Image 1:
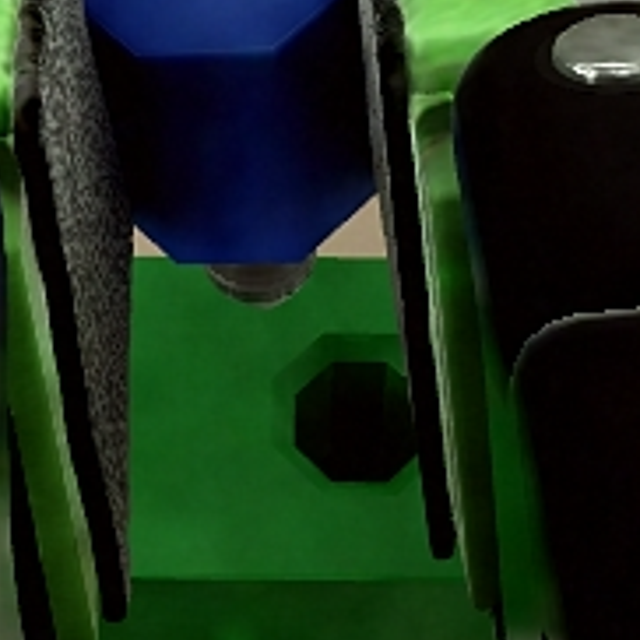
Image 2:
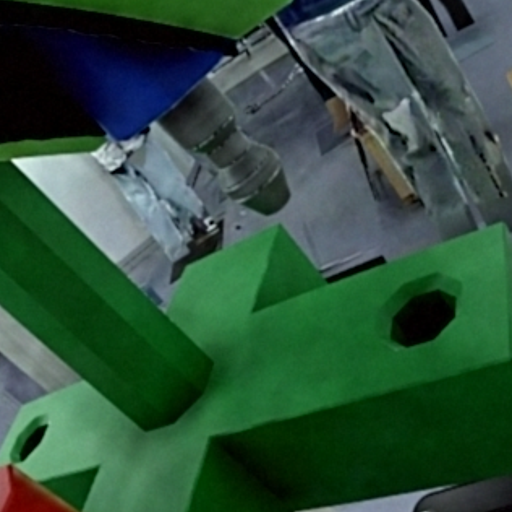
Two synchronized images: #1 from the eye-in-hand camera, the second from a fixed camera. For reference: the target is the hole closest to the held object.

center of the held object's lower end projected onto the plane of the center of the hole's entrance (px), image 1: (268, 420)
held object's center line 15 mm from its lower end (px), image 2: (188, 105)
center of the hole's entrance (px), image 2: (417, 309)
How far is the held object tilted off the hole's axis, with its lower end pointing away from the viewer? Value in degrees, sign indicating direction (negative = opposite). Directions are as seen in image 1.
-1
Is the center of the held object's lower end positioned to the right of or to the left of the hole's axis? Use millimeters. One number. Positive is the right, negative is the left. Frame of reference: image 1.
-6.3
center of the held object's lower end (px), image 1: (263, 283)
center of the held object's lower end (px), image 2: (278, 205)
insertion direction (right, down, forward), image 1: [0.02, 0.46, 0.89]
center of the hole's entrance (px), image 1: (360, 412)
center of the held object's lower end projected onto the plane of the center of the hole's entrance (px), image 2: (373, 327)
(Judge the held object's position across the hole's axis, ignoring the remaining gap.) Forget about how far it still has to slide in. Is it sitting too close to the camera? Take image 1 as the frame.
Yes
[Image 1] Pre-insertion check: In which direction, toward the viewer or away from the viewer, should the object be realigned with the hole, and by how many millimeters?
Away from the viewer, 0.7 mm
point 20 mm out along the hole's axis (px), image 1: (366, 279)
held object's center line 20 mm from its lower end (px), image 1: (238, 112)
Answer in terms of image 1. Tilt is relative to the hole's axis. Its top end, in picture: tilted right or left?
left
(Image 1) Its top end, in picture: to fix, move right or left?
right
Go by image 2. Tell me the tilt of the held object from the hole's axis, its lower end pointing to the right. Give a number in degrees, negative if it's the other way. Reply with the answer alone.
2
